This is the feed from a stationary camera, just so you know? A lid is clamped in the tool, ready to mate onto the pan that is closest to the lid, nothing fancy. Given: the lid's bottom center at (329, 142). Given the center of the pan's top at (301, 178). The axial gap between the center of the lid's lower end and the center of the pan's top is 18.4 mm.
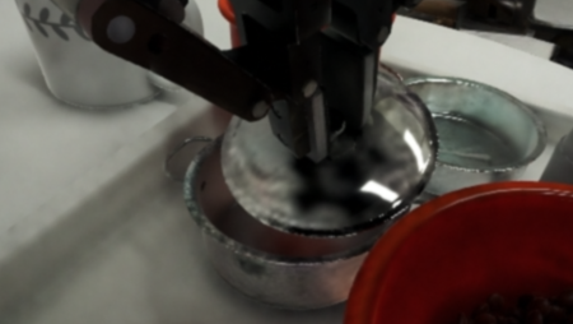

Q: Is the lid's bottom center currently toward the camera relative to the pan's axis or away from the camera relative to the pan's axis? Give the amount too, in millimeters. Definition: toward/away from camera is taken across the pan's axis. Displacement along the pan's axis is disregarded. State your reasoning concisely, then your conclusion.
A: Bottom at (329, 142), pan at (301, 178)
Gap along the axis ≈ 18.4 mm
Pushed straight on, it lands at (326, 177)
Its miss has a component of 3.3 px away from the camera
Scale that way ≈ 1.44 px/mm
Offset = 3.3 / 1.44 = 2.3 mm
Final answer: Away, 2.3 mm

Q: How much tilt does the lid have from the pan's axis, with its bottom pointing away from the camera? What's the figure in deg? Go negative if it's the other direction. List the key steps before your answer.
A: If it were straight, the lid would be seen about 55° from end-on
It's seen about 39° from end-on
Its upper end leans 55 - 39 = 16° toward the camera, so its bottom points away from the camera
Final answer: 16

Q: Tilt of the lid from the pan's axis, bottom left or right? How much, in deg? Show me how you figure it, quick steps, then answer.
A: Bottom at (329, 142)
10 mm back along its center line: (326, 126)
If it were straight, that would be at (330, 121)
The difference has a component of 3.8 px left
At about 2.5 px/mm, that's 3.8 / 2.5 = 1.5 mm
Its upper end leans asin(1.5 / 10) = 9° that way, so its bottom points right
Final answer: Right, 9°
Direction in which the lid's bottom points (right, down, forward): [0.06, 0.50, 0.87]
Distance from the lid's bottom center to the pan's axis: 11.4 mm
